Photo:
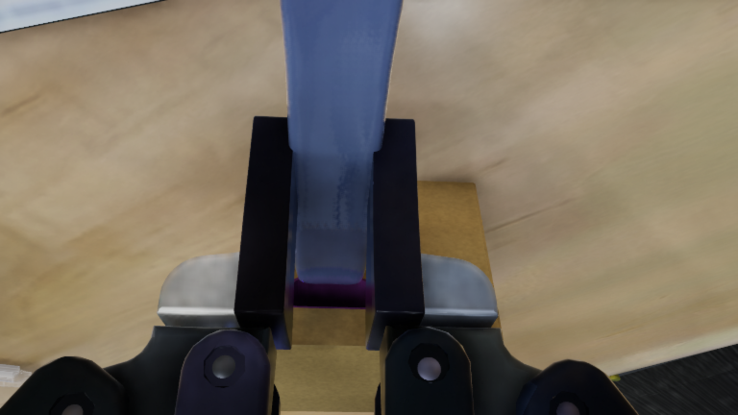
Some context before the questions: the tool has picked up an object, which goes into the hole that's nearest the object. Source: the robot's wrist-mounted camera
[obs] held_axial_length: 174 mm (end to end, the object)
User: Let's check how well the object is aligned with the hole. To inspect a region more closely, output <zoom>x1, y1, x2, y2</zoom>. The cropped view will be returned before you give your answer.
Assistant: <zoom>210, 40, 490, 320</zoom>
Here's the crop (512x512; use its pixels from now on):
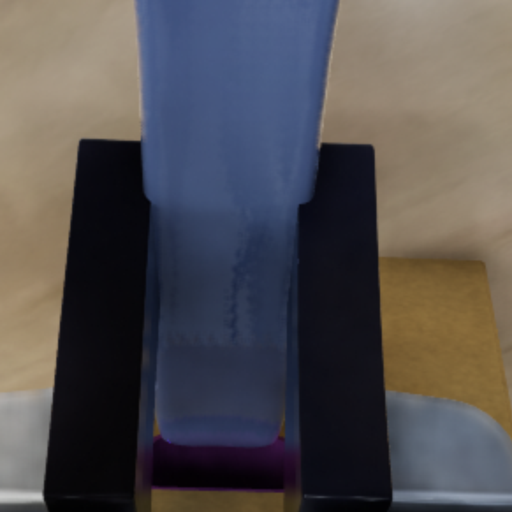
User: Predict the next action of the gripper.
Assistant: Swing the object's tail end 14° away from the camera, pivoting on its leading end. Then push it straight in.
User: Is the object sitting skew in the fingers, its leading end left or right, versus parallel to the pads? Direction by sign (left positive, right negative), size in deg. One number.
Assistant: 1
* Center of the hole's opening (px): [221, 457]
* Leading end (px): [219, 439]
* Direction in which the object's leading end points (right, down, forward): [-0.07, 0.46, 0.88]
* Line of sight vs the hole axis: 33°
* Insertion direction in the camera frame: [-0.07, 0.66, 0.75]
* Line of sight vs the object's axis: 21°
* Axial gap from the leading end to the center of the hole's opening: 2.6 mm
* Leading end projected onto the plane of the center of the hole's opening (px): [218, 449]
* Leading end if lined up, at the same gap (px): [221, 448]
